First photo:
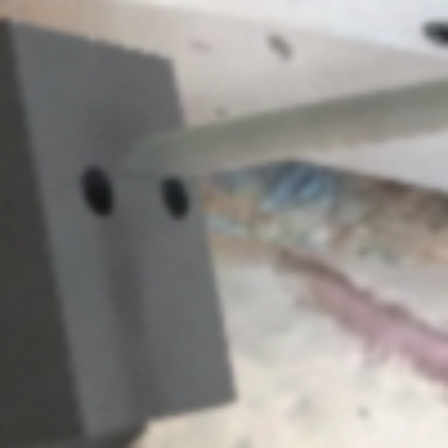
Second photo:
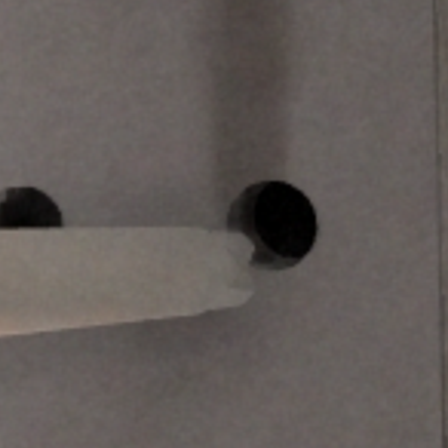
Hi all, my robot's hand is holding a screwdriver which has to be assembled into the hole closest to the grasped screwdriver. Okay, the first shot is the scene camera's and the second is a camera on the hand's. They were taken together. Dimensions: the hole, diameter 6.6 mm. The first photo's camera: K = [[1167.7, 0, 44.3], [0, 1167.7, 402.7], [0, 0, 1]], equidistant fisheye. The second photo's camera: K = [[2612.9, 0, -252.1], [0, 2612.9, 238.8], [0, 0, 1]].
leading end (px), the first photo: (120, 165)
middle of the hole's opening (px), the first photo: (98, 191)
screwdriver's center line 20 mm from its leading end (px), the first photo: (268, 136)
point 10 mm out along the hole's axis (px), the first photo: (164, 171)
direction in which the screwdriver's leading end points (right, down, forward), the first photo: [-0.84, 0.08, 0.53]
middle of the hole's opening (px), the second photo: (271, 225)
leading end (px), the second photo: (235, 267)
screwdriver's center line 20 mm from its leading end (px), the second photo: (144, 273)
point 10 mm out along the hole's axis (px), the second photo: (245, 236)
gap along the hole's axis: 3 mm
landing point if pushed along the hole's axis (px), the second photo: (242, 264)
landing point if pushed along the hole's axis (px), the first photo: (103, 170)

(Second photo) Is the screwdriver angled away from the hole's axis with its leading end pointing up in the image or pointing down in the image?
down

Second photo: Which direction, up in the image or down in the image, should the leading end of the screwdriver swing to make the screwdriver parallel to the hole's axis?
up

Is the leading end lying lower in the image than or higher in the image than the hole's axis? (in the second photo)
lower

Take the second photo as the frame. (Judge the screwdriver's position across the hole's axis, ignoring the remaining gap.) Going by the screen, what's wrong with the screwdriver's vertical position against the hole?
It's low

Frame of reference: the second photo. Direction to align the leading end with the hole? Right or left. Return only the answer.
right

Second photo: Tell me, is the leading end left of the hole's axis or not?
yes

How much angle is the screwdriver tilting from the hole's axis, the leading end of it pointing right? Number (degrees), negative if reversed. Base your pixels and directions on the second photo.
+6.0

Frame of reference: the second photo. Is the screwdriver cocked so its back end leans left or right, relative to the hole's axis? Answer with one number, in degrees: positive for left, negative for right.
+6.0

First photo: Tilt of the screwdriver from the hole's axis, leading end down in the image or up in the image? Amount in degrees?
5.2 degrees up

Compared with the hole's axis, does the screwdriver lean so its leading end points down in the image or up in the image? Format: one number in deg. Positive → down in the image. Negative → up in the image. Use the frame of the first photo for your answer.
-5.2
